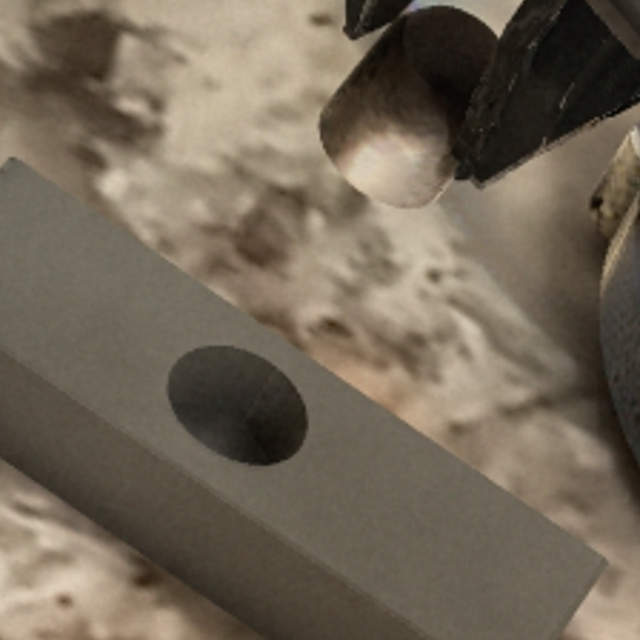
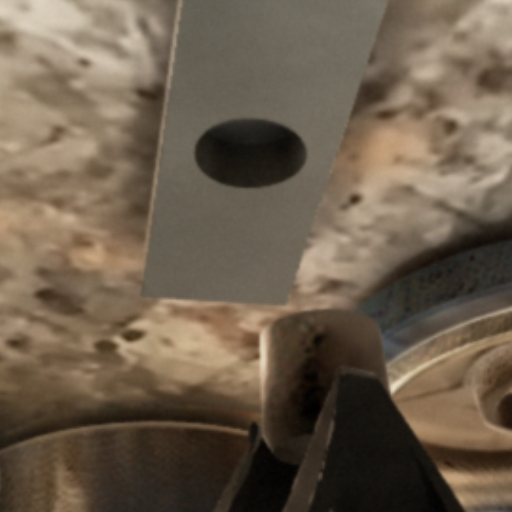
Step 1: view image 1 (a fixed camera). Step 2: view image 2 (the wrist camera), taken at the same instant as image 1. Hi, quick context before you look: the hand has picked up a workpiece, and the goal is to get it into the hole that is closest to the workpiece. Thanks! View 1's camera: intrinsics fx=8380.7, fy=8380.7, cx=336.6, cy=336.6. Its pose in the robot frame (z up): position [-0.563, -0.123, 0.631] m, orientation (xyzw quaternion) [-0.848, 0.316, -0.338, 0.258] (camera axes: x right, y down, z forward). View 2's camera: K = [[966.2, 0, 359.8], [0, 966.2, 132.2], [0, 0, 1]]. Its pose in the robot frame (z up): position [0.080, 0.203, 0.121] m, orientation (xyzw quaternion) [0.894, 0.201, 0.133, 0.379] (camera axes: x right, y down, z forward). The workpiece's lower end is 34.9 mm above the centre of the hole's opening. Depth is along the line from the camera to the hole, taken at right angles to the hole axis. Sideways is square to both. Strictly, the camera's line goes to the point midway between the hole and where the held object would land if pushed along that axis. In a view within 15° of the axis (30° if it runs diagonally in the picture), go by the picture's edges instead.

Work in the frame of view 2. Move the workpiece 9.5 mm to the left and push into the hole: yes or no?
No. Tilt the workpiece's back end 6 degrees toward the viewer, pivoting on its leading end. Then make that move, and push it straight in.
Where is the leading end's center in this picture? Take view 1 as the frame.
(382, 149)
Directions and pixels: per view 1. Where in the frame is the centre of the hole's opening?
(238, 404)
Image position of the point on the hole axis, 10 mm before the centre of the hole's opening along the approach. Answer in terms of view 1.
(274, 347)
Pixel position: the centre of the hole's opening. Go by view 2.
(251, 154)
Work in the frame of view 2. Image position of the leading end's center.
(320, 335)
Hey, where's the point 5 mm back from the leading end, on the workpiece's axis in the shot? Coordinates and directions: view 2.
(322, 368)
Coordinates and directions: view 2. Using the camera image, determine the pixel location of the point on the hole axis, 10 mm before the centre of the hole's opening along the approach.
(251, 201)
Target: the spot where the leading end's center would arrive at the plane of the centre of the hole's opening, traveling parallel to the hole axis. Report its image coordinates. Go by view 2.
(308, 152)
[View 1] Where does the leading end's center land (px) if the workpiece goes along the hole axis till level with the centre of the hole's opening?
(256, 352)
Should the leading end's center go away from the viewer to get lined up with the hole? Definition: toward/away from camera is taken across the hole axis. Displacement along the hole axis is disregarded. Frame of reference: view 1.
no
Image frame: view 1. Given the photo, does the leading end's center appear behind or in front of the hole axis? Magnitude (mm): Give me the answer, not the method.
behind, 9.4 mm
